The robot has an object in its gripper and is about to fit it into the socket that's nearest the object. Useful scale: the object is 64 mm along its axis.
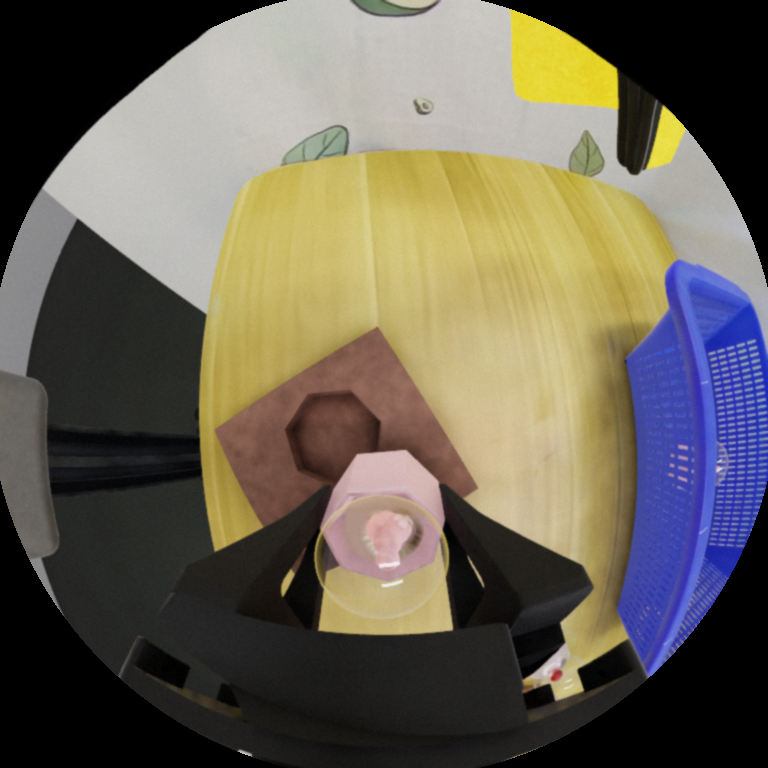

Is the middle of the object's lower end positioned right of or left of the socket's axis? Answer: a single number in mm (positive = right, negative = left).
29.0

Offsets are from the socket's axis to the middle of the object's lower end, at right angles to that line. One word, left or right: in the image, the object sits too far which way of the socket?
right

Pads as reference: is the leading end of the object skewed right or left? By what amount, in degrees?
1° right

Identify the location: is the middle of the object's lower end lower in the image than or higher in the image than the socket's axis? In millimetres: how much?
26.9 mm lower

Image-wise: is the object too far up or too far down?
Too far down

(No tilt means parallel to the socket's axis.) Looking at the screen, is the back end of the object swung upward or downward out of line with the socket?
downward

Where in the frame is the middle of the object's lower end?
(386, 496)

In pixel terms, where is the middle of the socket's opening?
(331, 437)

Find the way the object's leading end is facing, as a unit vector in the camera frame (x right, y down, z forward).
[0.02, -0.07, 1.00]

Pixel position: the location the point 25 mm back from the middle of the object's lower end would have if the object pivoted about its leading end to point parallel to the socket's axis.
(385, 511)

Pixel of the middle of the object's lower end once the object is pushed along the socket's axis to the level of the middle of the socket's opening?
(387, 489)

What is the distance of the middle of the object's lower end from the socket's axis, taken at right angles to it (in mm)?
39.5
